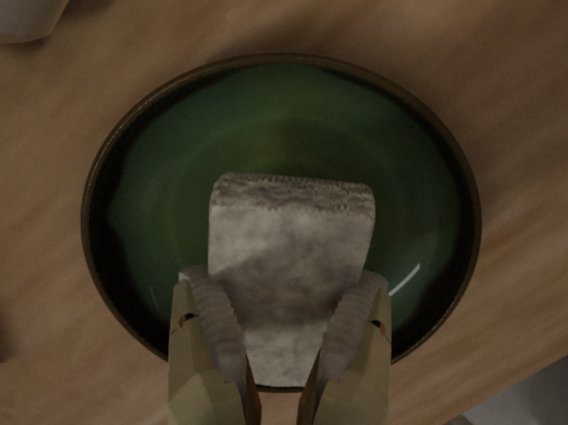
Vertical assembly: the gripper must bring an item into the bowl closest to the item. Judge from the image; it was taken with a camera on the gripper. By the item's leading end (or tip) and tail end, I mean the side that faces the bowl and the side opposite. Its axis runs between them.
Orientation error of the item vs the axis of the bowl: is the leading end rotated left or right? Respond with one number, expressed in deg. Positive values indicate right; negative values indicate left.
1

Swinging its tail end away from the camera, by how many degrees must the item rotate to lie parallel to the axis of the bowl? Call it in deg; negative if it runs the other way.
-4

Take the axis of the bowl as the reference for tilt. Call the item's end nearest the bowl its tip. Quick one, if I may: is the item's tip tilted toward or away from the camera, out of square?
Toward
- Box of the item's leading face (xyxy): [221, 168, 368, 345]
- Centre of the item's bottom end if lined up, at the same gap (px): (286, 262)
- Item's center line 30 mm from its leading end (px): (284, 313)

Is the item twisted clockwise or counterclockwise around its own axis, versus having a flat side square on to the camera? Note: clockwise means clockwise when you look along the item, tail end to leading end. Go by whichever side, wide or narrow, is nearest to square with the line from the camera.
Clockwise
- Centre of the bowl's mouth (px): (286, 256)

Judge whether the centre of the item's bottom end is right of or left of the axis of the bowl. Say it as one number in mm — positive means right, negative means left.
0.4
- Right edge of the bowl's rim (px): (470, 261)

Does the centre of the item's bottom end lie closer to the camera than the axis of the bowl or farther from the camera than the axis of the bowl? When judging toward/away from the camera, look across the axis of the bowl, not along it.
Farther
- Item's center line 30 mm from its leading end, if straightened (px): (285, 310)
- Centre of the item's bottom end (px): (286, 268)
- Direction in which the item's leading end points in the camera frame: [-0.02, -0.48, 0.87]
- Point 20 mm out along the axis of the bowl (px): (285, 281)
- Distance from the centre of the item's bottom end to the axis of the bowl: 3.4 mm
